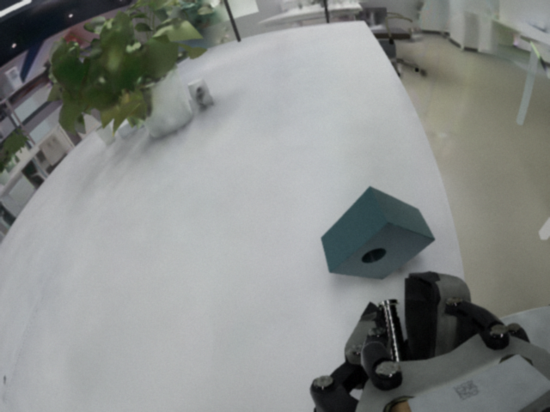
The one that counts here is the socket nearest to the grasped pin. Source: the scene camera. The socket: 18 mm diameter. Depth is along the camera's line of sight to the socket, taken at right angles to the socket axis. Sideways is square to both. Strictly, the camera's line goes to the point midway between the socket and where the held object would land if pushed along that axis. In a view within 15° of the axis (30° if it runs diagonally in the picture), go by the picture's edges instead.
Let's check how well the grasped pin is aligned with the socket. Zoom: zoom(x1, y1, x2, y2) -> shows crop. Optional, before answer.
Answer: zoom(290, 200, 480, 390)
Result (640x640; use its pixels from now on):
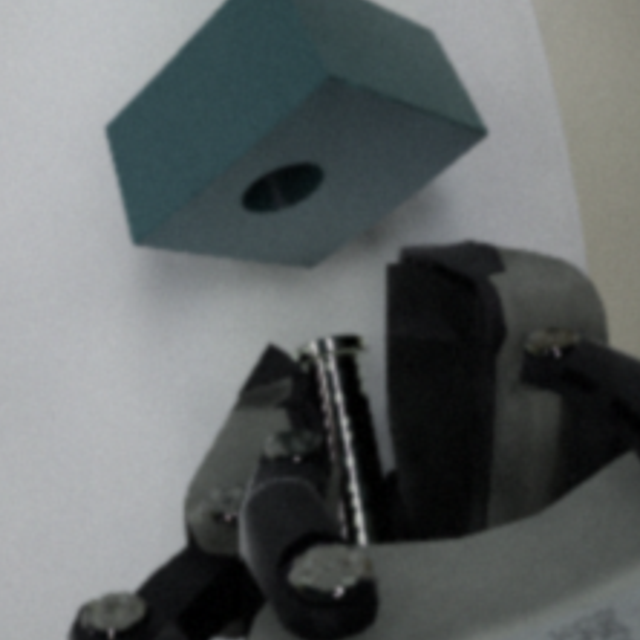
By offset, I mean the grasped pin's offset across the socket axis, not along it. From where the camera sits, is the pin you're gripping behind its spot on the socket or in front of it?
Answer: Behind
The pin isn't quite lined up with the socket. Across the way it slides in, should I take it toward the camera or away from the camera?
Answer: toward
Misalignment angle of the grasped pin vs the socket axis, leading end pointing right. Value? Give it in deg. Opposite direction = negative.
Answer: +5
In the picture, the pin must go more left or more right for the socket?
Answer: More right
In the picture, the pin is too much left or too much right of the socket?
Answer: Too much left
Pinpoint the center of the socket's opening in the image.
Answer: [283, 189]
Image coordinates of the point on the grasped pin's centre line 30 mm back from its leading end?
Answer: [354, 499]
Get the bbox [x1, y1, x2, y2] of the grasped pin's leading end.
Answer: [287, 333, 365, 365]
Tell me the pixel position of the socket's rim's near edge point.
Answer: [276, 169]
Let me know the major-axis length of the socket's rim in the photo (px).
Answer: 88 px
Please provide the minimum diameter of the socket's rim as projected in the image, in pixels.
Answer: 40 px
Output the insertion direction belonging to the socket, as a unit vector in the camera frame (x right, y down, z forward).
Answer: [-0.08, -0.72, 0.69]
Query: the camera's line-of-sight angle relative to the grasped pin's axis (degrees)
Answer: 72 degrees
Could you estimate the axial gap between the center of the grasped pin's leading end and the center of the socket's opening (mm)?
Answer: 33.0 mm
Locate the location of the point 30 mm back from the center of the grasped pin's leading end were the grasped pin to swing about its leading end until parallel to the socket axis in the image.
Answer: [368, 496]
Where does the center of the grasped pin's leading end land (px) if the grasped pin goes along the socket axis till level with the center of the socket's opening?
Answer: [279, 207]
